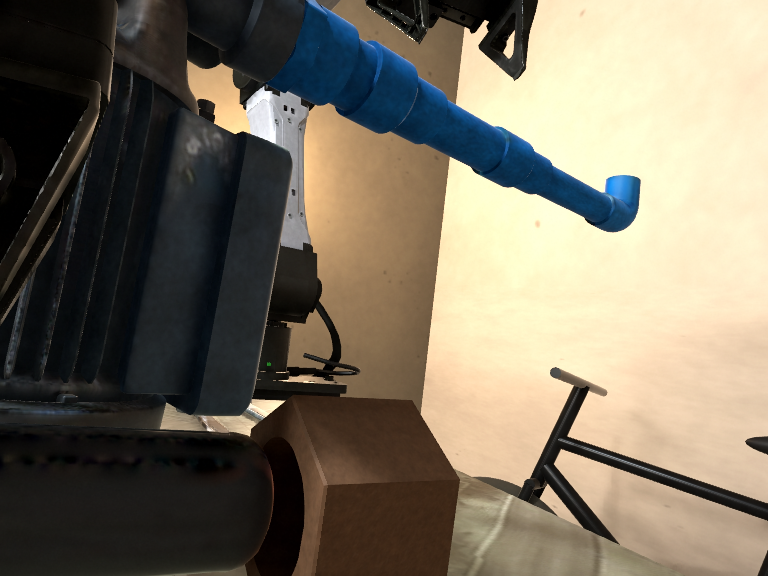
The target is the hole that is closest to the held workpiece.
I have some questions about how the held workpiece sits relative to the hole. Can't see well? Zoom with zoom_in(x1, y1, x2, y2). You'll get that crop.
zoom_in(0, 186, 390, 576)
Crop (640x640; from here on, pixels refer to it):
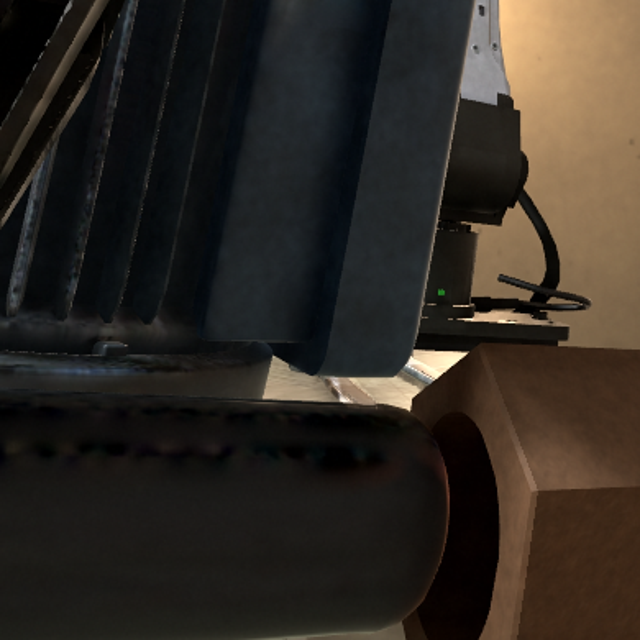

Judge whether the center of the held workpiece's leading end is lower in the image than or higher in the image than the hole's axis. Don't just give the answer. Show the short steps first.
Leading end at (422, 513), hole at (450, 530)
Gap along the axis ≈ 1.6 mm
Pushed straight in, it lands at (433, 512)
Its miss has a component of 19.0 px up in the image
Scale that way ≈ 7.92 px/mm
Offset = 19.0 / 7.92 = 2.4 mm
So: Higher

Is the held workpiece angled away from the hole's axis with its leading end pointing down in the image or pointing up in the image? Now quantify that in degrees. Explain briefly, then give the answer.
Leading end at (422, 513)
30 mm back along its center line: (186, 518)
If it were straight, that would be at (184, 525)
The difference has a component of 7.4 px up in the image
At about 8.9 px/mm, that's 7.4 / 8.9 = 0.8 mm
Its tail end leans asin(0.8 / 30) = 2° that way, so its leading end points down in the image
So: 2° down

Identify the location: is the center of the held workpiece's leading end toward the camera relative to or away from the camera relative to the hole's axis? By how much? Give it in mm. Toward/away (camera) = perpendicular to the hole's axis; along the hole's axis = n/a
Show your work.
Leading end at (422, 513), hole at (450, 530)
Gap along the axis ≈ 1.6 mm
Pushed straight in, it lands at (433, 512)
Its miss has a component of 16.3 px away from the camera
Scale that way ≈ 2.79 px/mm
Offset = 16.3 / 2.79 = 5.8 mm
So: 5.8 mm away
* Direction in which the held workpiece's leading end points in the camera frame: [0.83, 0.17, 0.53]
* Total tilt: 2°
